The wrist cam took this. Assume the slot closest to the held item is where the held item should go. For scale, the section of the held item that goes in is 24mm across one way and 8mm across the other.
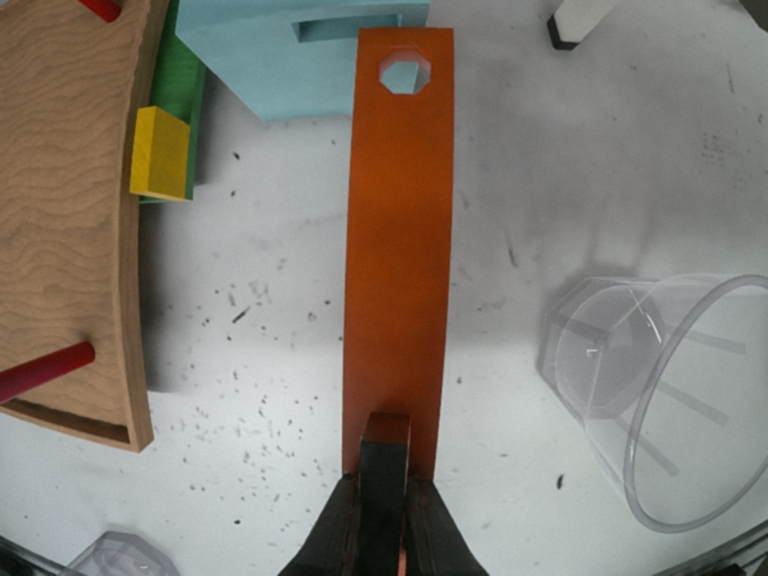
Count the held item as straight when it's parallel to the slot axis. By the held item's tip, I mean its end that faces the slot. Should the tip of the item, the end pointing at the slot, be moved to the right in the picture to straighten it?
No
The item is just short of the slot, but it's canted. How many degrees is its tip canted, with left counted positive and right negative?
-5.4°
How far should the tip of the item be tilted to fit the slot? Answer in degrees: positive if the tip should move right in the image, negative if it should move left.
-5.4°
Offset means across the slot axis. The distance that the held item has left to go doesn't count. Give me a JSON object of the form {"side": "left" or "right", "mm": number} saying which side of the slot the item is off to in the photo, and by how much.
{"side": "right", "mm": 15}
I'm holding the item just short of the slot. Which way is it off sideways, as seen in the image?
Right.
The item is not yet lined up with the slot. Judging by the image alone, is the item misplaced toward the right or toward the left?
Toward the right
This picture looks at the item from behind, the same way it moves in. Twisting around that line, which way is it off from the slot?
Counterclockwise.
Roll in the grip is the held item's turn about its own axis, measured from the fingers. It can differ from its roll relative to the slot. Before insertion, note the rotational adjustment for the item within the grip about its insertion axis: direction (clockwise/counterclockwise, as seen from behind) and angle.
Clockwise, 6.0°
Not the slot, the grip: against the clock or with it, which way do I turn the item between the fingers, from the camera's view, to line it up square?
with
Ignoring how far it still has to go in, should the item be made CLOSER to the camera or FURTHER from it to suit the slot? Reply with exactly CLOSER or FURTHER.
CLOSER
